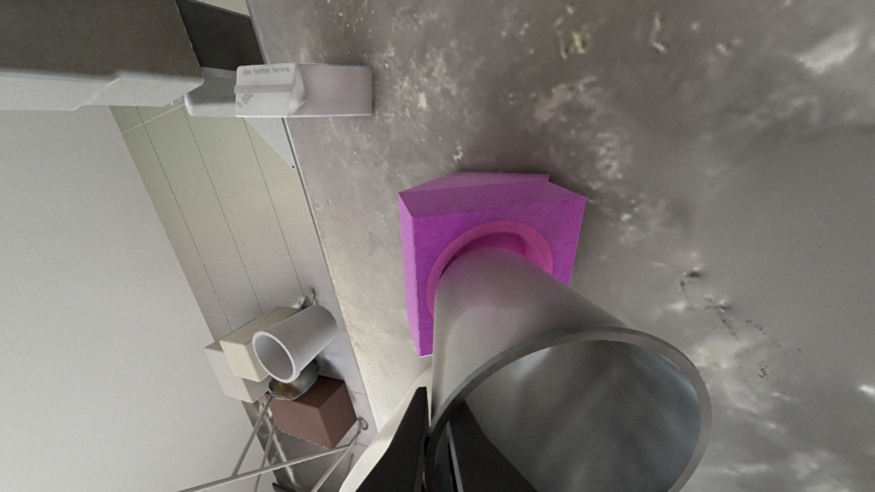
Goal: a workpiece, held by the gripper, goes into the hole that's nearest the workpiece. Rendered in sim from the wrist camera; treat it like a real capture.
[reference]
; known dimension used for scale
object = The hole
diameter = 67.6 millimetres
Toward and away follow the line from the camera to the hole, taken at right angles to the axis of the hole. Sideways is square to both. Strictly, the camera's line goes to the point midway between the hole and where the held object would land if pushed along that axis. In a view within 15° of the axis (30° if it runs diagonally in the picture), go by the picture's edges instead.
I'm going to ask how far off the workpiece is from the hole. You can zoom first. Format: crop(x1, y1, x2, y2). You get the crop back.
crop(300, 62, 730, 492)
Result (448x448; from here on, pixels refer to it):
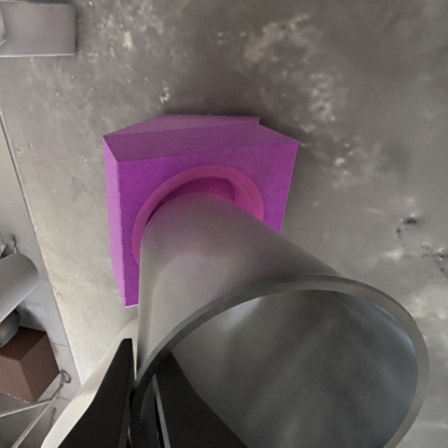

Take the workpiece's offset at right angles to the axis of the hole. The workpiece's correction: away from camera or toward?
Away from the camera.

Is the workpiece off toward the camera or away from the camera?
toward the camera

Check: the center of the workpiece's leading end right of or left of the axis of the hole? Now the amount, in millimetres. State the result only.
Left, 6.1 mm

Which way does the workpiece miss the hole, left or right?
left

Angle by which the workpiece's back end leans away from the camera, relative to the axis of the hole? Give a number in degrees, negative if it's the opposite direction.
-12

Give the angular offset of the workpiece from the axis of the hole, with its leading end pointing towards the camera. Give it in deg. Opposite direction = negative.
-12

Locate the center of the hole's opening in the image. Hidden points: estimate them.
(200, 231)

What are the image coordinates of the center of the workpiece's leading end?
(194, 242)

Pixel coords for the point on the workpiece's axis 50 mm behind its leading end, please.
(224, 300)

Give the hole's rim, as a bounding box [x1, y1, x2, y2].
[143, 176, 253, 279]

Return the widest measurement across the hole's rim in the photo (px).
119 px

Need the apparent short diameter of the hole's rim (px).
92 px

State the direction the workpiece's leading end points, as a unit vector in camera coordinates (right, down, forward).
[-0.09, -0.31, 0.95]

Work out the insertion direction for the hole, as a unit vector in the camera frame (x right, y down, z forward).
[-0.26, -0.42, 0.87]

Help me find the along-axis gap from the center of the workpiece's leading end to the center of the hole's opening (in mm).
9.6 mm

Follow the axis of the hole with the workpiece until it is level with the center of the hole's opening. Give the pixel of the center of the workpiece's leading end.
(188, 233)

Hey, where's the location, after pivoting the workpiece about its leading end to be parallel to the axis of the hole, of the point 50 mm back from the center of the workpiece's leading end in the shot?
(243, 309)
